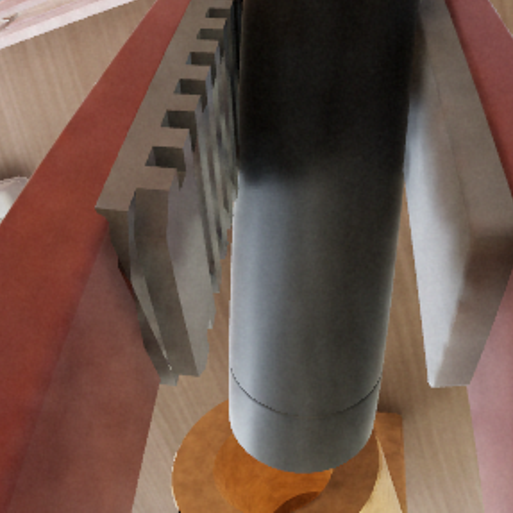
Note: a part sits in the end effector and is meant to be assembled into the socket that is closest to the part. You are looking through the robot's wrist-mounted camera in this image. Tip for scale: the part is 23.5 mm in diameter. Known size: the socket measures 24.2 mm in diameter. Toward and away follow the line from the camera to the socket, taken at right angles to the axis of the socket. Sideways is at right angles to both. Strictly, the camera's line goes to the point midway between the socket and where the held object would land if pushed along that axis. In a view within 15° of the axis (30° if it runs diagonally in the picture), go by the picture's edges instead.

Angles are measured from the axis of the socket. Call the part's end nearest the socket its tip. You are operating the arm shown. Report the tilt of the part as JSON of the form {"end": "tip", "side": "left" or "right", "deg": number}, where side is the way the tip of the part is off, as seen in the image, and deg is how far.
{"end": "tip", "side": "left", "deg": 13}
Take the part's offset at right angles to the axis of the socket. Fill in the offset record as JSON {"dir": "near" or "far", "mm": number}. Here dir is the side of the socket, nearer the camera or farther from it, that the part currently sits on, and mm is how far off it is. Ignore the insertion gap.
{"dir": "near", "mm": 8}
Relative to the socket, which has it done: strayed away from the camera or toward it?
toward
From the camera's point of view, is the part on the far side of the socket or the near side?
The near side
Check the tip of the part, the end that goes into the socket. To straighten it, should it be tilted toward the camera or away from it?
Toward the camera
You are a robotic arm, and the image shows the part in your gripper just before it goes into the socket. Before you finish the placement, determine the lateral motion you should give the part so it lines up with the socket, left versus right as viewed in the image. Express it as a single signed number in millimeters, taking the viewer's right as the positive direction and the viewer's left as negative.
-9 mm
